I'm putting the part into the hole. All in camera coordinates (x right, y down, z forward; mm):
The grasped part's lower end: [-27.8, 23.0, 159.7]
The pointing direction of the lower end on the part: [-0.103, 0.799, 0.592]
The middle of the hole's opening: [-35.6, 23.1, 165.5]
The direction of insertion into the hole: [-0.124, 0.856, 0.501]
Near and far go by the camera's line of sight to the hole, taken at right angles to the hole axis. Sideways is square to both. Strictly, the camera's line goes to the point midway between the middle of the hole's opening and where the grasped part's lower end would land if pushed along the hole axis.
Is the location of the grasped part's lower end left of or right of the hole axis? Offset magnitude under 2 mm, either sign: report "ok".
Right
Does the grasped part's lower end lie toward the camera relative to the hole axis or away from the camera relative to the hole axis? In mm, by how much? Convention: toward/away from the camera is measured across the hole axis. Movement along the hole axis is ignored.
6.0 mm toward
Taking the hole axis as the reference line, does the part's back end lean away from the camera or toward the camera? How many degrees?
6 deg toward
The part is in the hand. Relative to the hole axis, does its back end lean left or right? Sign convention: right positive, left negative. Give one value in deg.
-2
